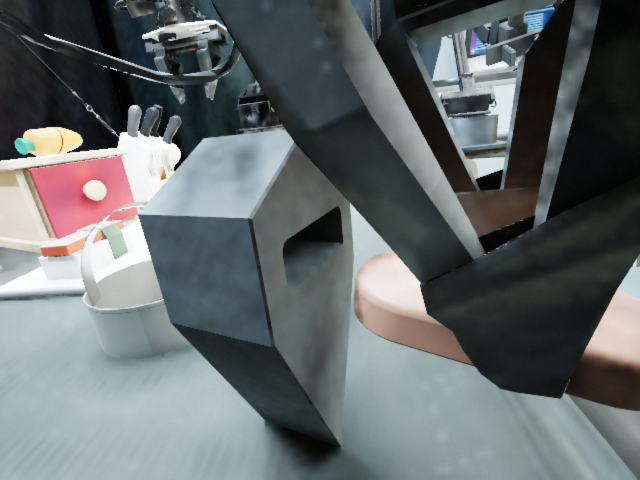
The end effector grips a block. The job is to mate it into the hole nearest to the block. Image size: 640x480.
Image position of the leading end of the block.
(359, 278)

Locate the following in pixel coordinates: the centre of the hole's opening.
(317, 243)

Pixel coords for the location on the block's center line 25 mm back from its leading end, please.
(454, 300)

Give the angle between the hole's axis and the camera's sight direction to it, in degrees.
64

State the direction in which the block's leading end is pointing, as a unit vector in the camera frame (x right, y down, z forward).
[-0.90, -0.17, 0.40]

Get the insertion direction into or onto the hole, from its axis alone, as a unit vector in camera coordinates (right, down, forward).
[-0.90, -0.06, 0.44]

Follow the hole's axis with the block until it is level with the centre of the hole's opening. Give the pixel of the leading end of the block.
(321, 274)

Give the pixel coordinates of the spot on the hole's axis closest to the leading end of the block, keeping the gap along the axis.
(357, 246)

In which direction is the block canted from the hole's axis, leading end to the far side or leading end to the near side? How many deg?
3 degrees to the near side

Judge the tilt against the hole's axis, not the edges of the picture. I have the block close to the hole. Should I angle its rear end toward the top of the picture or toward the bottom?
Top

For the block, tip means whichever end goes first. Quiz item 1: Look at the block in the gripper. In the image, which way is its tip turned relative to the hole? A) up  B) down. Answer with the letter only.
A

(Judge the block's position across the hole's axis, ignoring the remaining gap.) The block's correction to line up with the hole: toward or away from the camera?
Toward

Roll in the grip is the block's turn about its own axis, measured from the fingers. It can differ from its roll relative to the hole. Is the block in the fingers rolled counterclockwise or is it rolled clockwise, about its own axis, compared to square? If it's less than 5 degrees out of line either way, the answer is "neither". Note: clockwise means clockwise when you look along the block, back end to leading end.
neither
